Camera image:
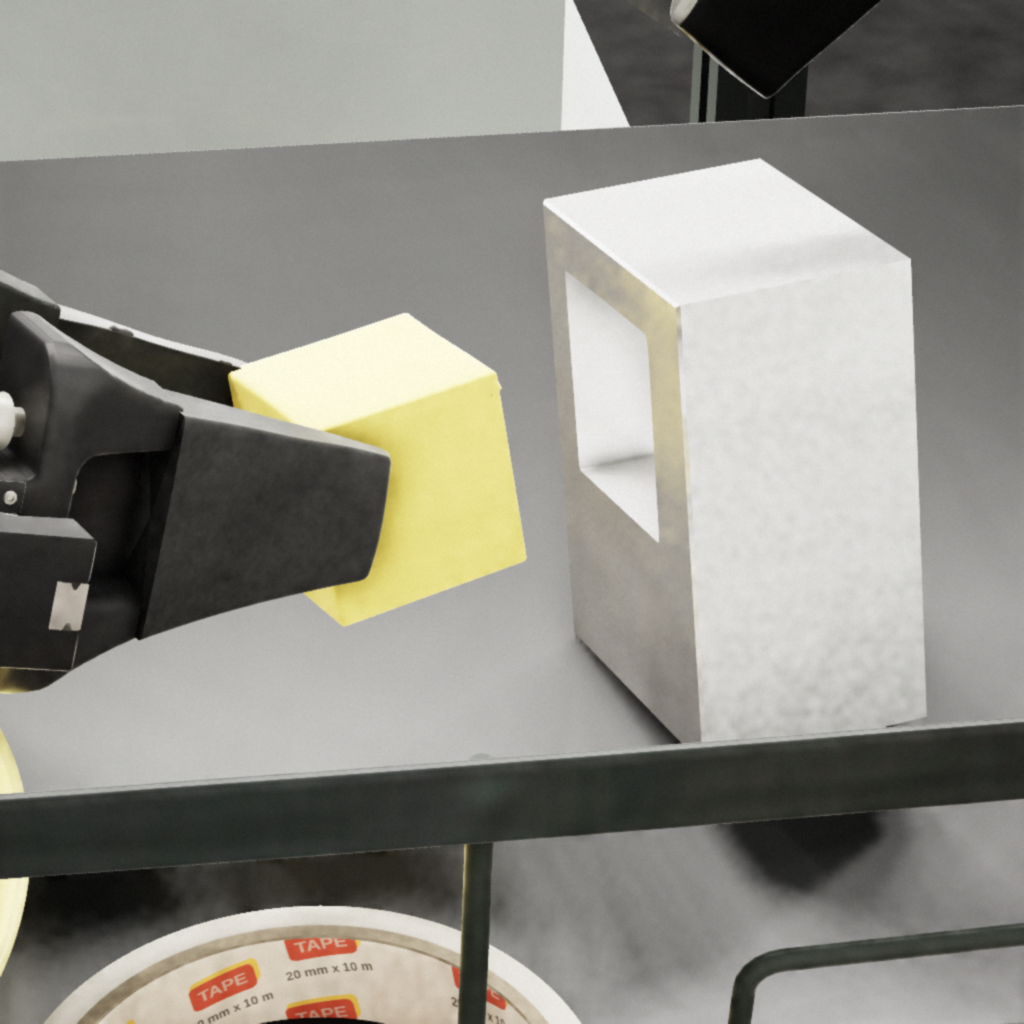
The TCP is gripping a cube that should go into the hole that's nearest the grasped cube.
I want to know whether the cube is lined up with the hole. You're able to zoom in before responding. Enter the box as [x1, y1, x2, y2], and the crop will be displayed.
[300, 160, 740, 600]
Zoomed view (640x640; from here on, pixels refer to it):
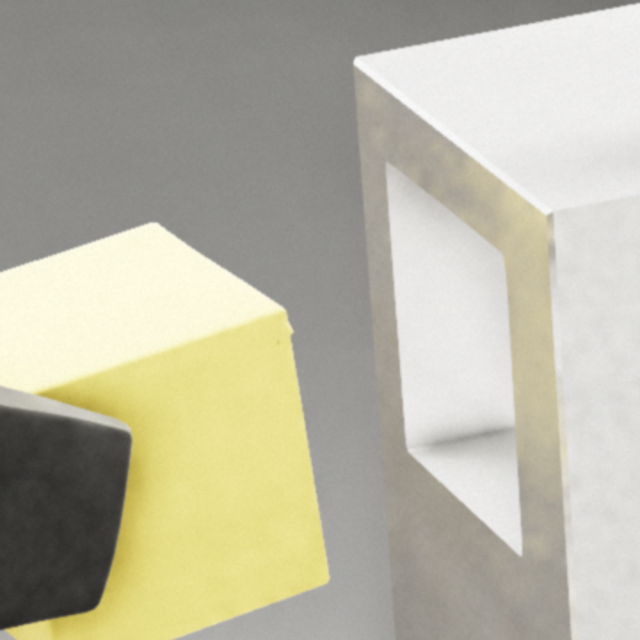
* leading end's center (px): (245, 399)
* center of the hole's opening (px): (453, 356)
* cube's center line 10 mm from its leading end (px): (167, 426)
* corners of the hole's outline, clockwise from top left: (384, 157), (504, 255), (524, 559), (405, 449)
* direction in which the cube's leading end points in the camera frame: [0.88, -0.31, 0.35]
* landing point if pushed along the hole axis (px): (454, 355)

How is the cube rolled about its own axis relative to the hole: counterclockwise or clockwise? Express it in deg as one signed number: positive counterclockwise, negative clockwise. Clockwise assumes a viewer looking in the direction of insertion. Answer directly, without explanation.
-1

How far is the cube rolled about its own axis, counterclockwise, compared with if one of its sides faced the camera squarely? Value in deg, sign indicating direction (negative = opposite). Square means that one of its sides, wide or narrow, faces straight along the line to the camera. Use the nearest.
-26

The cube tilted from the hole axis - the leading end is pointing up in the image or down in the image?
up

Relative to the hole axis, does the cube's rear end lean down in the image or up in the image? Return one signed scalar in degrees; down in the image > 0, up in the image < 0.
+7

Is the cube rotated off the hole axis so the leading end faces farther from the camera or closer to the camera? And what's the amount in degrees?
farther, 4 degrees

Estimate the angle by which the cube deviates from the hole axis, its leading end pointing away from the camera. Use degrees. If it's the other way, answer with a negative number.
+4
